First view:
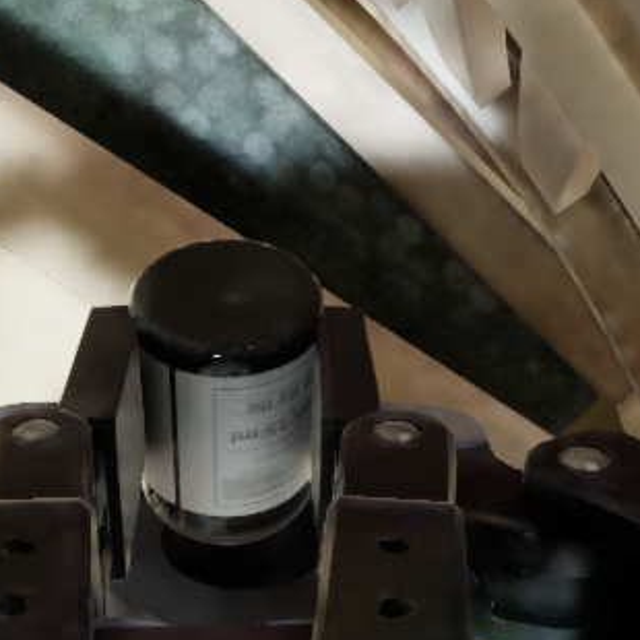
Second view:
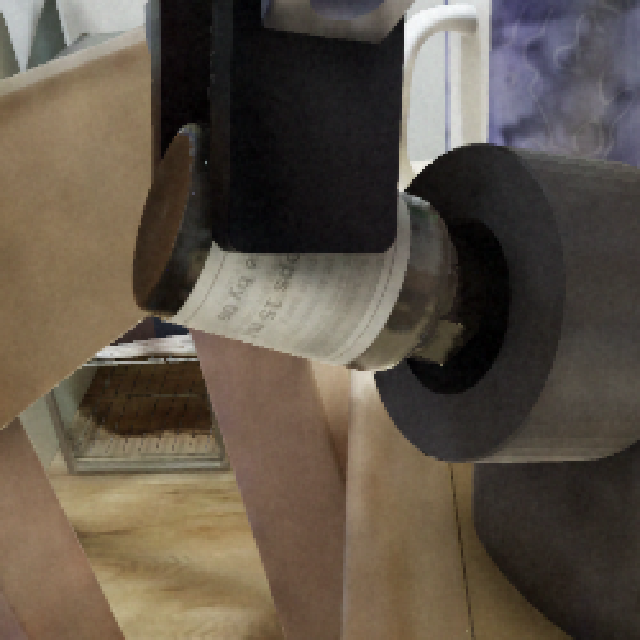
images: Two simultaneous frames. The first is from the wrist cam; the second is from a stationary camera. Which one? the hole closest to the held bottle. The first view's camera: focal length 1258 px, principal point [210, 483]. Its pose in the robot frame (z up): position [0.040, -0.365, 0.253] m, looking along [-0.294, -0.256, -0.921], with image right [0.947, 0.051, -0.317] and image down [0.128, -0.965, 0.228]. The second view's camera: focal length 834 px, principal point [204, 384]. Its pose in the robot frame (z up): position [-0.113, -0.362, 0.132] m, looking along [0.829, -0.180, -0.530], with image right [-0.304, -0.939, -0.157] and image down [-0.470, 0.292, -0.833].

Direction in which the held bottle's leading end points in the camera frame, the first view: [0.01, 0.70, 0.72]
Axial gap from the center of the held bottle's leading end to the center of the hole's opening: 2 mm
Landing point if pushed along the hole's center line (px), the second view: [461, 305]
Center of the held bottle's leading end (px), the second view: [448, 305]
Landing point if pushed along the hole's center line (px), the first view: [227, 536]
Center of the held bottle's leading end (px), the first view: [226, 524]
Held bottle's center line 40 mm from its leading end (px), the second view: [203, 228]

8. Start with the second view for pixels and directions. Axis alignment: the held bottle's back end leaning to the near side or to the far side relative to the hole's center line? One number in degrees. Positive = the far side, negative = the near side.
2.1

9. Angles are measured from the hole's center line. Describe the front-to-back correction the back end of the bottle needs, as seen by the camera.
Leaning toward the camera
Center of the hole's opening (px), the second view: [448, 305]
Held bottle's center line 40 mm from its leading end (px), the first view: [225, 325]
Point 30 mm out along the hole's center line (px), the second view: [271, 295]

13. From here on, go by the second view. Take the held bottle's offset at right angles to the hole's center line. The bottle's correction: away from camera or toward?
Away from the camera.

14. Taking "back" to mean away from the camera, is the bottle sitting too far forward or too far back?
too far forward
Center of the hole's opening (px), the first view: [247, 534]

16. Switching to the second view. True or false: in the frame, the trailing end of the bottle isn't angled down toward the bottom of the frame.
True

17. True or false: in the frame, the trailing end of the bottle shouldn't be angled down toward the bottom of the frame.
False
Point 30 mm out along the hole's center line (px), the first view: [237, 369]
